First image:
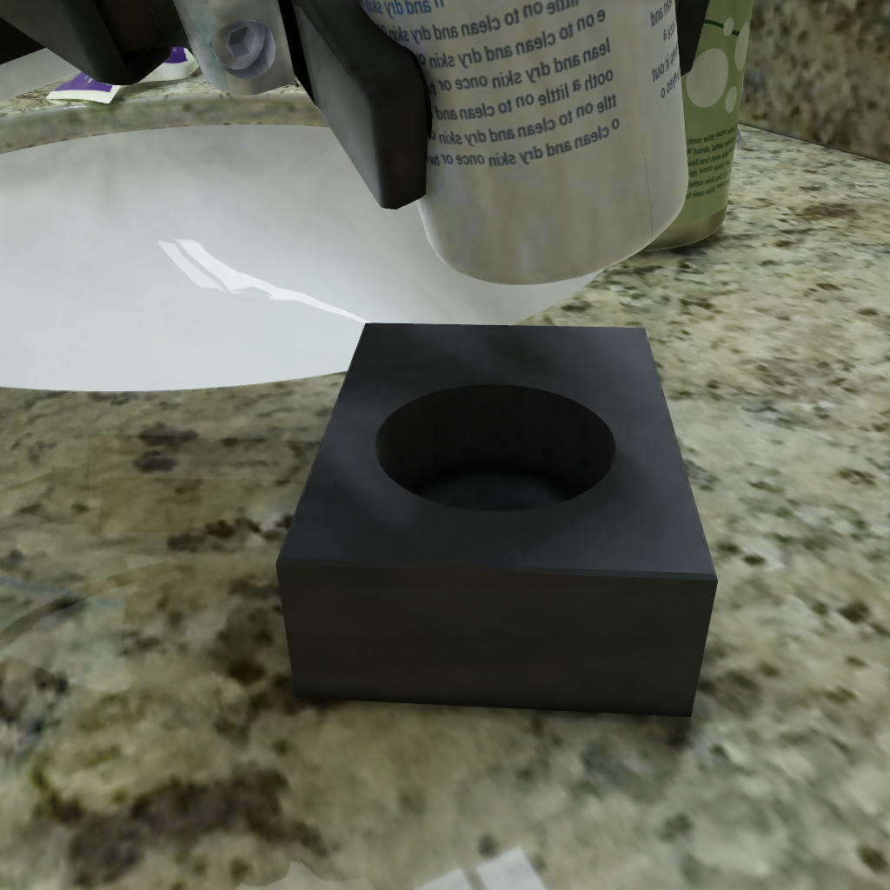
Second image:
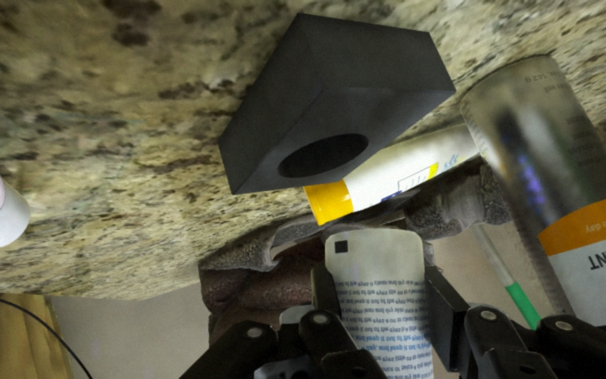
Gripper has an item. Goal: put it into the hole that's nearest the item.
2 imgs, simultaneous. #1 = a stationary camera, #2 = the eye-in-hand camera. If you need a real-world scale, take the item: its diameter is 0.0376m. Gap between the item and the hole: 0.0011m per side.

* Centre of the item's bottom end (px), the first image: (557, 222)
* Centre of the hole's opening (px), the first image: (494, 440)
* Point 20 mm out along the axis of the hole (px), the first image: (496, 329)
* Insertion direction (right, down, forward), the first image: [0.01, 0.85, 0.53]
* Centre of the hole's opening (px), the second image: (323, 157)
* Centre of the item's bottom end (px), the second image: (372, 234)
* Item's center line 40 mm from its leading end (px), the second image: (378, 341)
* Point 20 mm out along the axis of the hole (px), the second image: (338, 202)
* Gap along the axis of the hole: 3.6 cm
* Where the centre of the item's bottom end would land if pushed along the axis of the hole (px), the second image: (342, 153)
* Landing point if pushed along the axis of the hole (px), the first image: (545, 434)
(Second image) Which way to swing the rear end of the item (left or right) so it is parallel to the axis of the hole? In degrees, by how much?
Right, 17°
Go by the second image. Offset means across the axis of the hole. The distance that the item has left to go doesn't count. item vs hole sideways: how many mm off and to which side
8 mm, right
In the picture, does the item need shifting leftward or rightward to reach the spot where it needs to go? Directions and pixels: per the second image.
It needs shifting leftward.
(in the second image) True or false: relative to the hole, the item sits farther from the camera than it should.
True
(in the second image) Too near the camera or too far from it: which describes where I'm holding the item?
Too far from it.
